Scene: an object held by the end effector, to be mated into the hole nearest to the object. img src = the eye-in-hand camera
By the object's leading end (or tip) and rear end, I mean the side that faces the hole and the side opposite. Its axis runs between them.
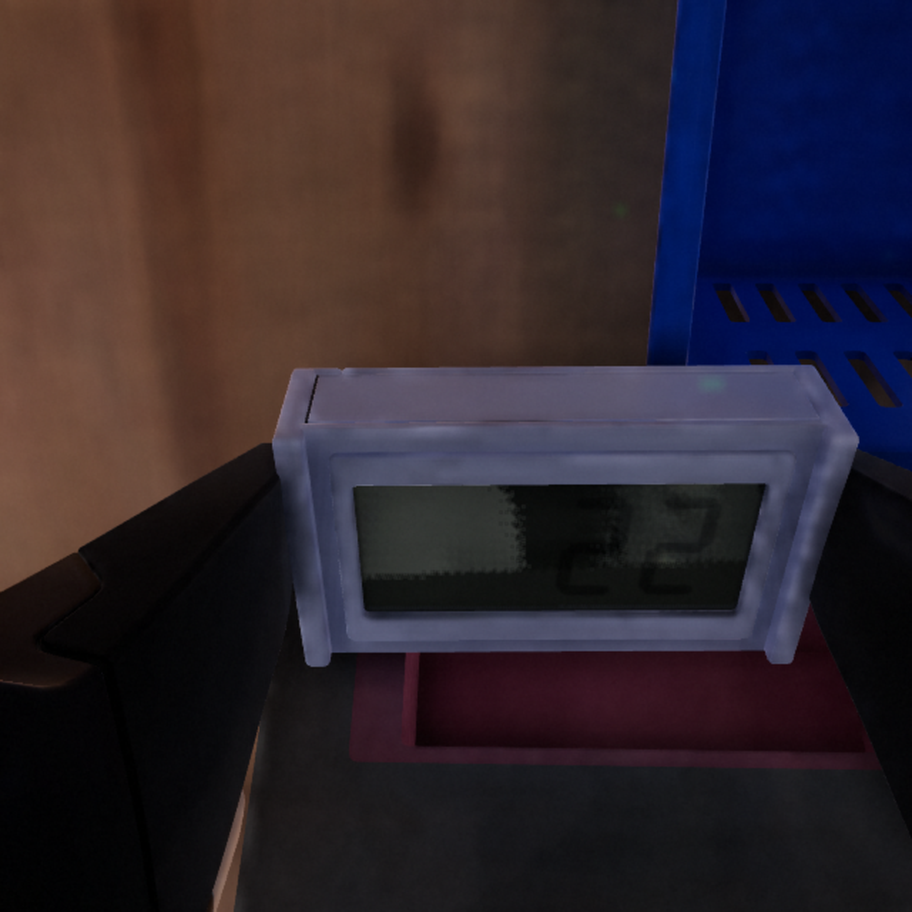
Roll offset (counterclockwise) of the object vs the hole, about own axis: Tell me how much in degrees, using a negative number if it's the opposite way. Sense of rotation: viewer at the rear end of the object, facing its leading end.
2

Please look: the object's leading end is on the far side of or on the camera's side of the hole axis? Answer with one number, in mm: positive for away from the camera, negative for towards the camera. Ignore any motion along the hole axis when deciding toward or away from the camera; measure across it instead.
0.2

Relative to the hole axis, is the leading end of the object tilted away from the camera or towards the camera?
Towards

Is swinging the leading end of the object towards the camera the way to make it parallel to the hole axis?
No

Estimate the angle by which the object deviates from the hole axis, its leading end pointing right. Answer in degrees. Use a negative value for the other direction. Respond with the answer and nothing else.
5

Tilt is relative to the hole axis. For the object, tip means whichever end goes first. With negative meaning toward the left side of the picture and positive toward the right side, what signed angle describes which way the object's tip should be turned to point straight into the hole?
-5°
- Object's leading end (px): [544, 622]
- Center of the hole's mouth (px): [655, 669]
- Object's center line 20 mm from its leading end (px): [552, 498]
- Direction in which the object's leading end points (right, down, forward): [0.01, 0.81, 0.58]
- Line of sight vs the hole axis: 22°
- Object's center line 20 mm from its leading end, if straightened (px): [552, 551]
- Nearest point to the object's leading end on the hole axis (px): [659, 658]
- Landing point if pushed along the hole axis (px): [542, 634]
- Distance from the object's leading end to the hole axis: 14.7 mm
